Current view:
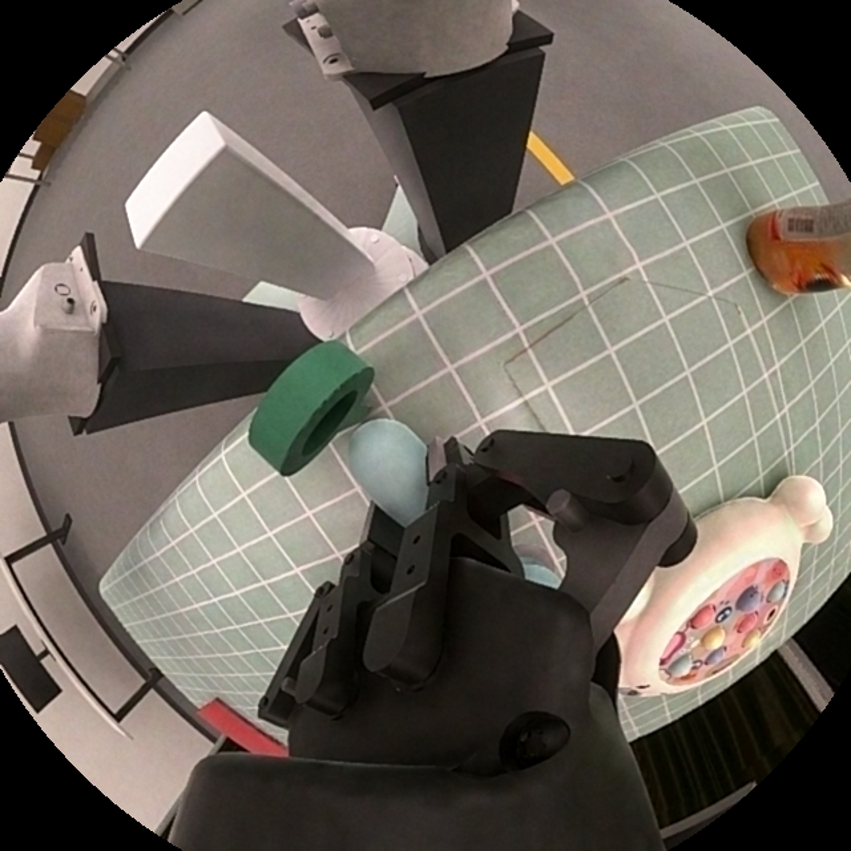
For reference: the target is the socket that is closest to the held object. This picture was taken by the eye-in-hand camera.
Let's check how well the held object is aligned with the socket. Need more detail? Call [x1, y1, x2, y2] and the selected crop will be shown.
[230, 290, 490, 550]
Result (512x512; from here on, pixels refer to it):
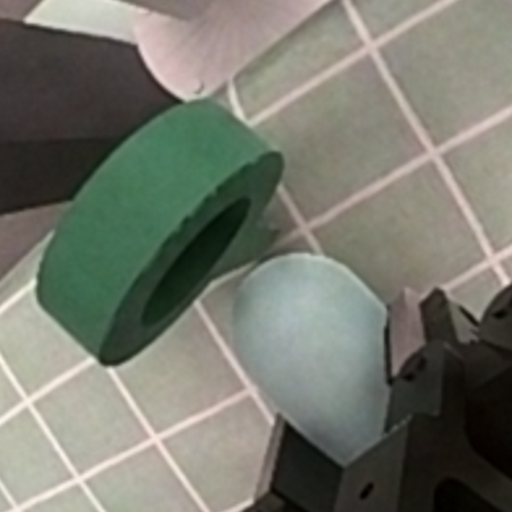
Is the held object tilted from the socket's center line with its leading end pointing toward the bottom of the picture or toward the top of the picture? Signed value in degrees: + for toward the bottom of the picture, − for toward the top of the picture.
-9
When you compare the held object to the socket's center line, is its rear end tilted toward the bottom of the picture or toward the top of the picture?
Down
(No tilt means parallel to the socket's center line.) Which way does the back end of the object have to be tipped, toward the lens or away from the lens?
Away from the lens
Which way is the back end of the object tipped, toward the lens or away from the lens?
Toward the lens
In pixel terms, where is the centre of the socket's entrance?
(196, 263)
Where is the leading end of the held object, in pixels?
(253, 272)
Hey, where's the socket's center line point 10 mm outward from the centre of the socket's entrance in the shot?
(230, 292)
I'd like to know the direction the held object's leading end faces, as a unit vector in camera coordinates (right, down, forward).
[-0.67, -0.74, 0.09]
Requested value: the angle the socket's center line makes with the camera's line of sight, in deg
78°
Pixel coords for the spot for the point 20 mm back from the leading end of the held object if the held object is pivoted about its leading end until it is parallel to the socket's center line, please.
(324, 331)
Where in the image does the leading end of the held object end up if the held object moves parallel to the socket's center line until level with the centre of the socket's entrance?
(216, 240)
